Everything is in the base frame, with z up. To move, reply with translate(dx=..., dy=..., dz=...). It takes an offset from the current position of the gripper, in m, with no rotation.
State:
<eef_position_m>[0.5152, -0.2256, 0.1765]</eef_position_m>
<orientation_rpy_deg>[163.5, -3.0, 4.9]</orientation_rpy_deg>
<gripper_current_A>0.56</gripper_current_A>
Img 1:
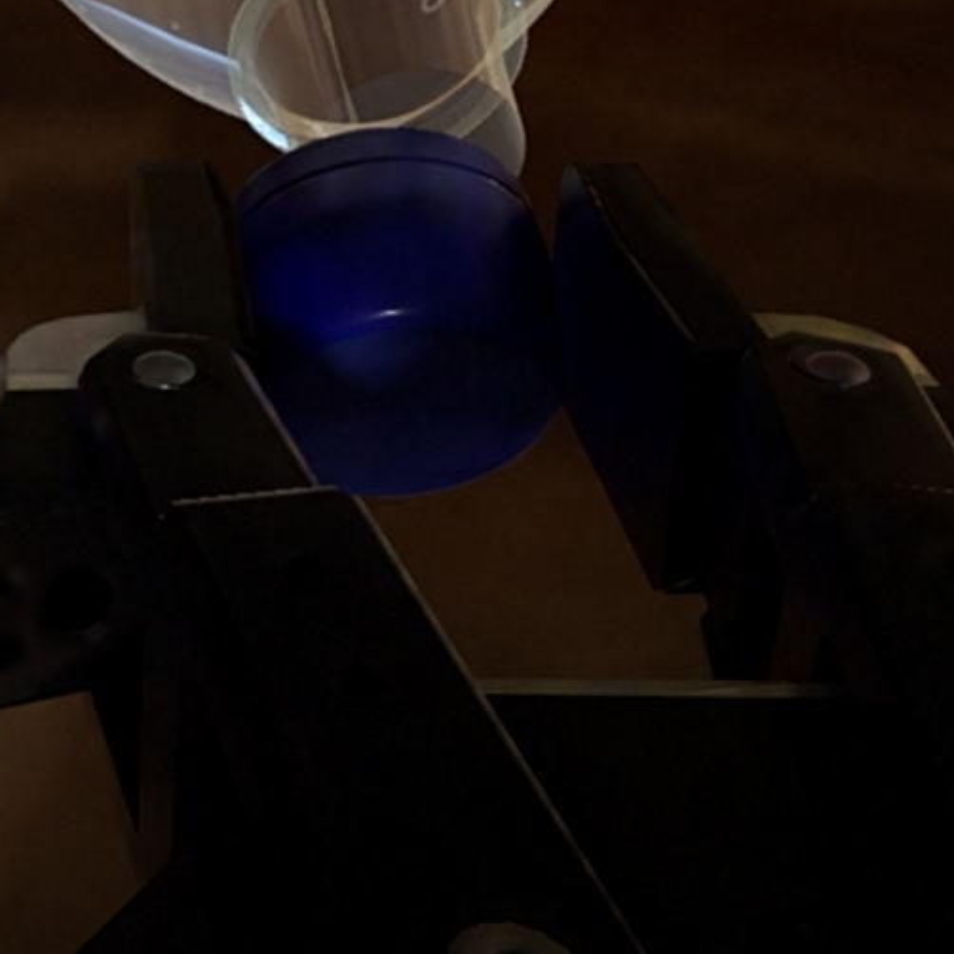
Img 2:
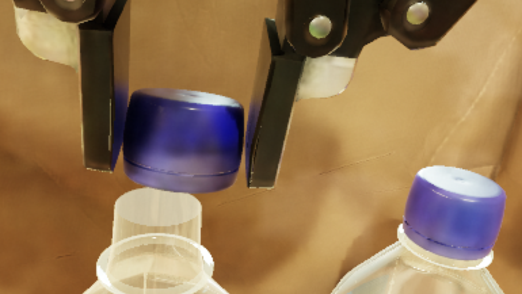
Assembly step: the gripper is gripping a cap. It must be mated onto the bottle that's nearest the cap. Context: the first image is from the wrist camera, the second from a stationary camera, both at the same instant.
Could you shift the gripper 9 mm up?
translate(dx=0.0000, dy=0.0000, dz=0.0090)
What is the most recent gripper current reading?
0.56 A
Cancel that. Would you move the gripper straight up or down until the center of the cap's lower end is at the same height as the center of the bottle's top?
translate(dx=0.0000, dy=0.0000, dz=-0.0081)
